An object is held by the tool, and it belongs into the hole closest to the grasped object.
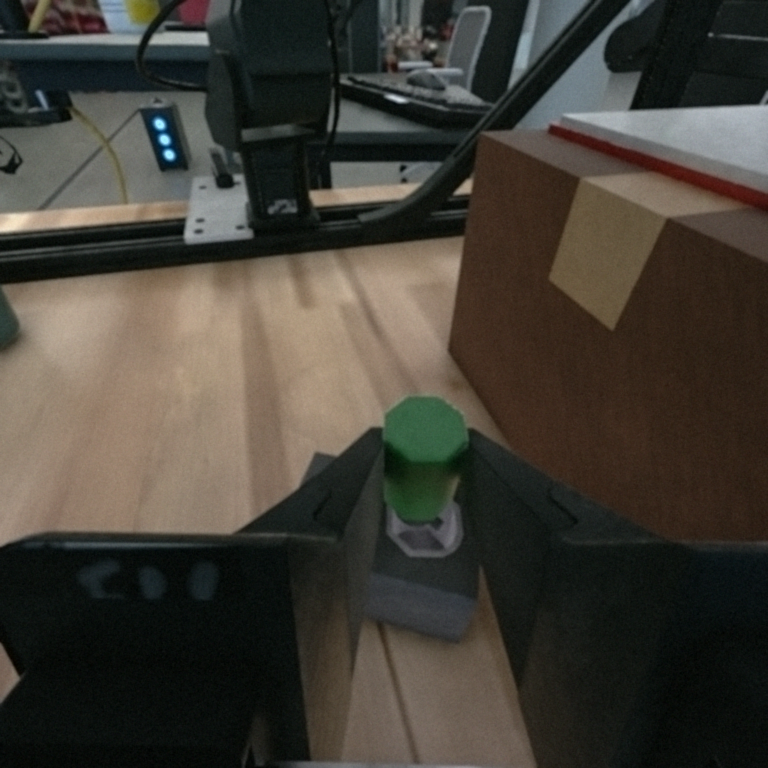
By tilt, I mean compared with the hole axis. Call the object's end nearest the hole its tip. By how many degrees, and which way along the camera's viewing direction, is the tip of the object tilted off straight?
6.0° away from the camera

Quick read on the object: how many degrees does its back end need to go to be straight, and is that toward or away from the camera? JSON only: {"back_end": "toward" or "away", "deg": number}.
{"back_end": "away", "deg": 6.0}

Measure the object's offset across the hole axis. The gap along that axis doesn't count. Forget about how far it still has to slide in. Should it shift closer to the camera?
Yes

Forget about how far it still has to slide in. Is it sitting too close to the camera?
No

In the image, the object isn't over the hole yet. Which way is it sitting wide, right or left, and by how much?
Left, 3.4 mm

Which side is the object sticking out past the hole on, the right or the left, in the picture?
left
